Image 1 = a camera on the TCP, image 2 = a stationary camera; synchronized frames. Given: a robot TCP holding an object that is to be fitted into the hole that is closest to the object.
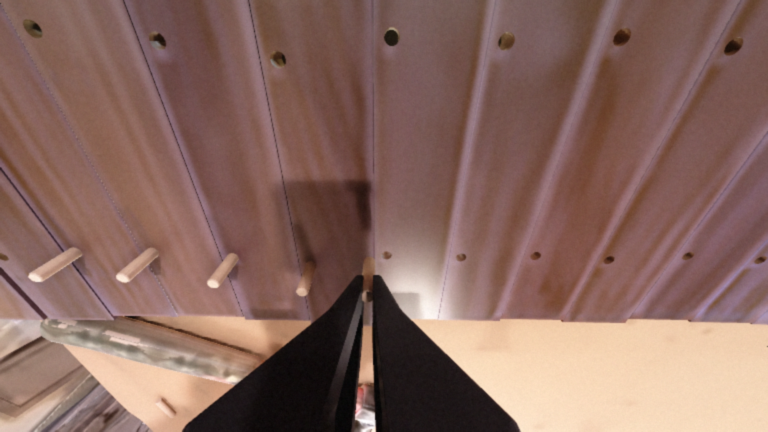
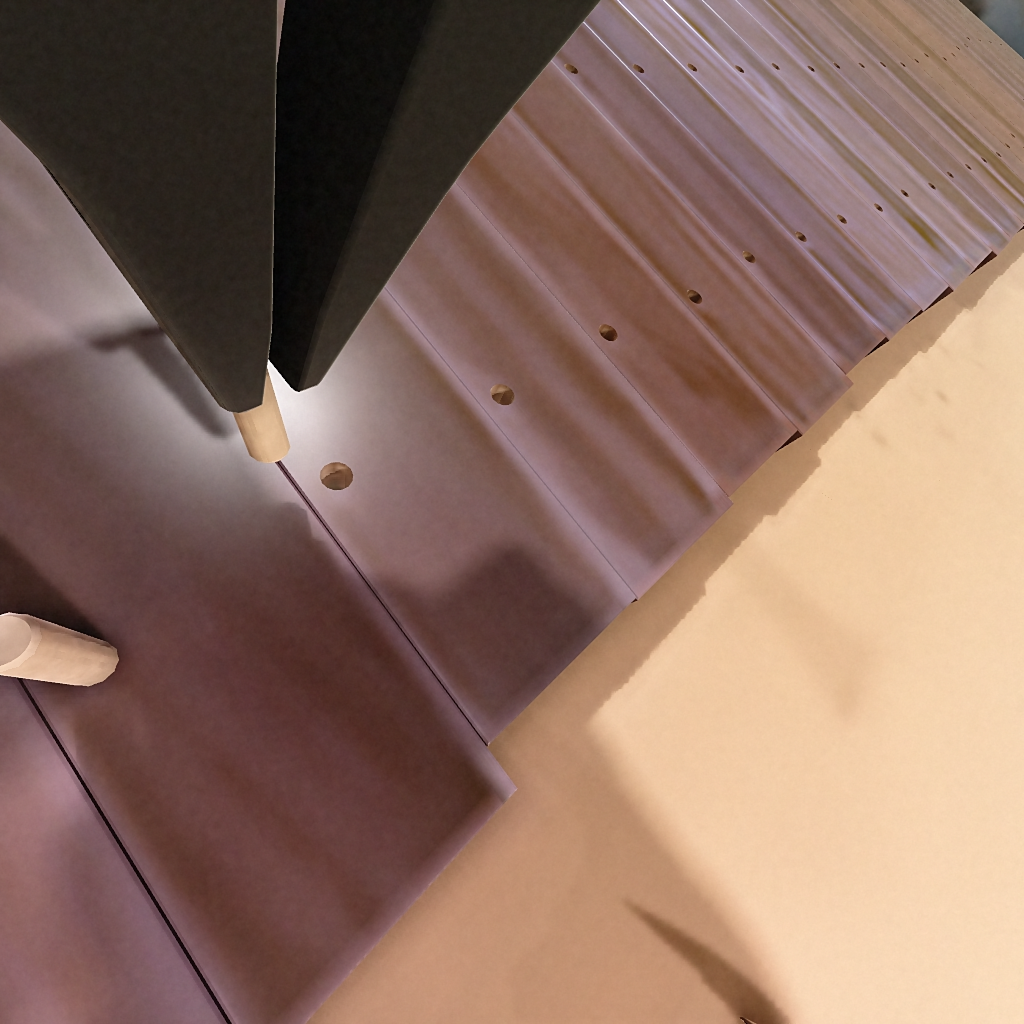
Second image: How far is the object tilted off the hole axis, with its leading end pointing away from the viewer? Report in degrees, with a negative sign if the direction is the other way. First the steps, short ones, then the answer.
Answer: If it were straight, the object would be seen about 30° from end-on
It's seen about 44° from end-on
Its back end leans 44 - 30 = 14° away from the viewer, so its leading end points toward the viewer
Answer: -14

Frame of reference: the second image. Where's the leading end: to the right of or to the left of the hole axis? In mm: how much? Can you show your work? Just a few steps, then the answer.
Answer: Leading end at (270, 451), hole at (336, 476)
Gap along the axis ≈ 9.6 mm
Pushed straight in, it lands at (277, 480)
Its miss has a component of 59.3 px to the left
Scale that way ≈ 6.43 px/mm
Offset = 59.3 / 6.43 = 9.2 mm
Answer: Left, 9.2 mm
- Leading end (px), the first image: (369, 261)
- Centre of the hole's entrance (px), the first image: (386, 255)
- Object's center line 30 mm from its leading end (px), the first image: (367, 296)
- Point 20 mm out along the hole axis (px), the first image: (386, 283)
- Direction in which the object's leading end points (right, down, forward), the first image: [-0.02, -0.28, 0.96]
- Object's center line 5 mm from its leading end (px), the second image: (261, 426)
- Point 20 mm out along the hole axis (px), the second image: (336, 409)
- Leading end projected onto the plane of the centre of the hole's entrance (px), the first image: (370, 248)
